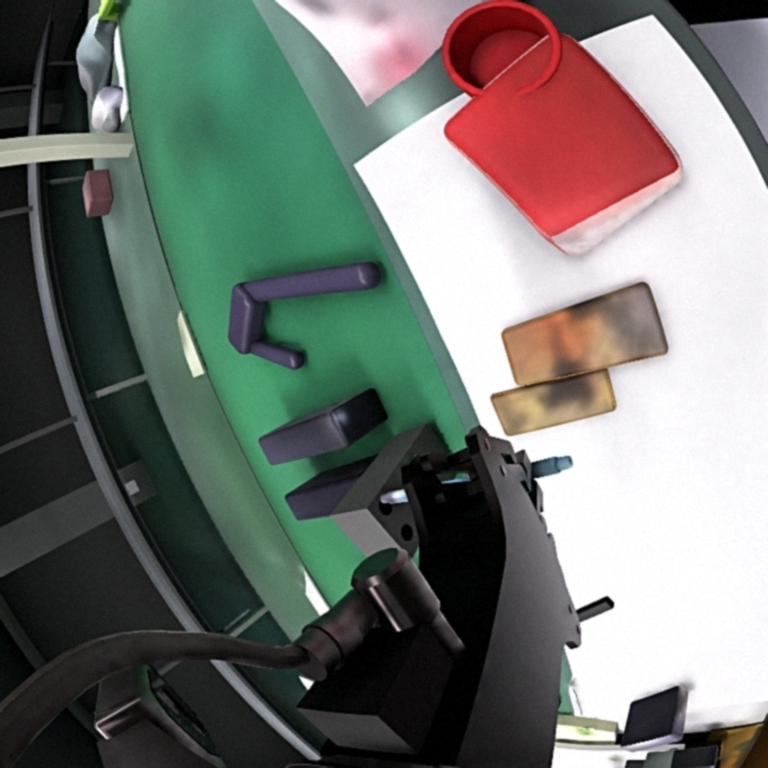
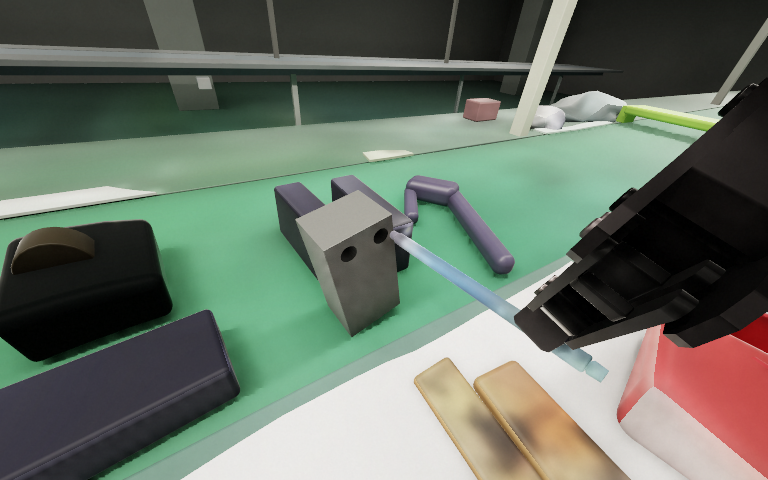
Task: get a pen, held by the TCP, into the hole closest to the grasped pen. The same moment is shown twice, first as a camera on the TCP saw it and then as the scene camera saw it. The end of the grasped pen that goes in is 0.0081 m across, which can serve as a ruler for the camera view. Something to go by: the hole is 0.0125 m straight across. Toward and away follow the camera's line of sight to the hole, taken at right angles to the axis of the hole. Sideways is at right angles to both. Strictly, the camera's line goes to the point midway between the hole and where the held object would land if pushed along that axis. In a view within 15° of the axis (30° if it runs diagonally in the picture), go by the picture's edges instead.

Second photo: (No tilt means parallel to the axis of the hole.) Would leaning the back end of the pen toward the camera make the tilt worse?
Yes
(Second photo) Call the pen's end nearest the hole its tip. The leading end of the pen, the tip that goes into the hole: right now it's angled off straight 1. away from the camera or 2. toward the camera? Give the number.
1
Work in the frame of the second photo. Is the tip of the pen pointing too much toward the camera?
No
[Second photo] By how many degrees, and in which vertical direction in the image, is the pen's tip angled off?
3.1° down
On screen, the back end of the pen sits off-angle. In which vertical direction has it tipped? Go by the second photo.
Up
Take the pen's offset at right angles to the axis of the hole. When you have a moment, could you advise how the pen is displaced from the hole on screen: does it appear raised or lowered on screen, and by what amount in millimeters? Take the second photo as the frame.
Raised, 6.2 mm
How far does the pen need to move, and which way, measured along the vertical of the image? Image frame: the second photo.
6.2 mm toward the bottom
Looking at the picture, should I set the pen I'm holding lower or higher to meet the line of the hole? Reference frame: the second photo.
lower
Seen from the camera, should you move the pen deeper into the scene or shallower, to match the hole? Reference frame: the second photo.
Shallower
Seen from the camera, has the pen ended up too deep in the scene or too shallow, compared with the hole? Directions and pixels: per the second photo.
Too deep
